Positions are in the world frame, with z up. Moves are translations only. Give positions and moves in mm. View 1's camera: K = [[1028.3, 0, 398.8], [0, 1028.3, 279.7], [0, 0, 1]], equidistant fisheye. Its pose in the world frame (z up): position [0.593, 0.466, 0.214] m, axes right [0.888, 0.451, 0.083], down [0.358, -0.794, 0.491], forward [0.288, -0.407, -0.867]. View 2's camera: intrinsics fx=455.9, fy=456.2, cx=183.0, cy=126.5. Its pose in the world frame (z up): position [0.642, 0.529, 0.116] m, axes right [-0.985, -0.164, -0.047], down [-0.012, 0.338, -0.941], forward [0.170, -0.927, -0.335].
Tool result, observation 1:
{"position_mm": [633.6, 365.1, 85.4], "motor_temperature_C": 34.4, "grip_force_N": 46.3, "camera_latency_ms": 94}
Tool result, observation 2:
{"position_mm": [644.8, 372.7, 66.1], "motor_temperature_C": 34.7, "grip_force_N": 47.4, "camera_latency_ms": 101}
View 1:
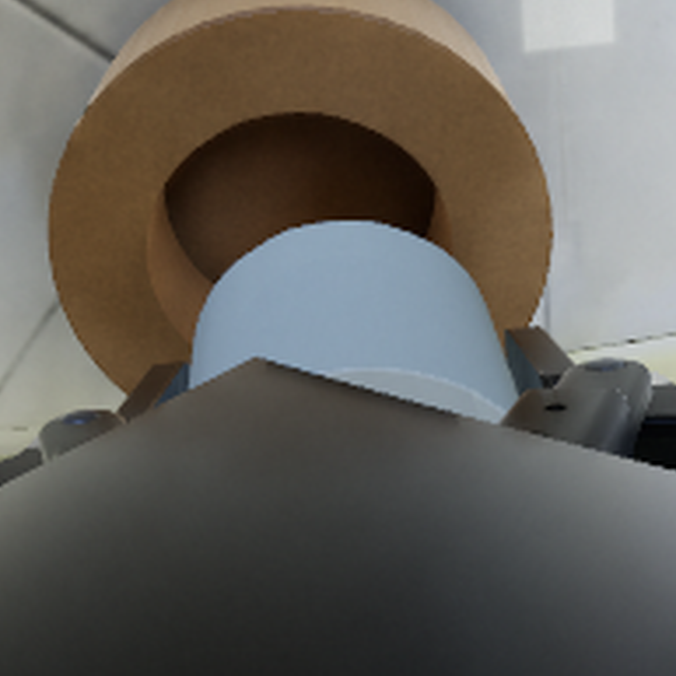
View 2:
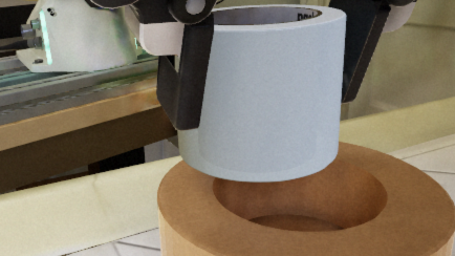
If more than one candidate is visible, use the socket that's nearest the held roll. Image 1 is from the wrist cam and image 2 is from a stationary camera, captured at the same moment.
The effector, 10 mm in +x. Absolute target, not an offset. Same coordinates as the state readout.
[654.8, 372.7, 66.1]
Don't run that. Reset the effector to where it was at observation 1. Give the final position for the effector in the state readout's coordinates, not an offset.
[633.6, 365.1, 85.4]
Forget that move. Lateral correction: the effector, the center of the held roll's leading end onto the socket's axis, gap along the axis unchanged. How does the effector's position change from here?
[-14.0, 10.9, 0.0]
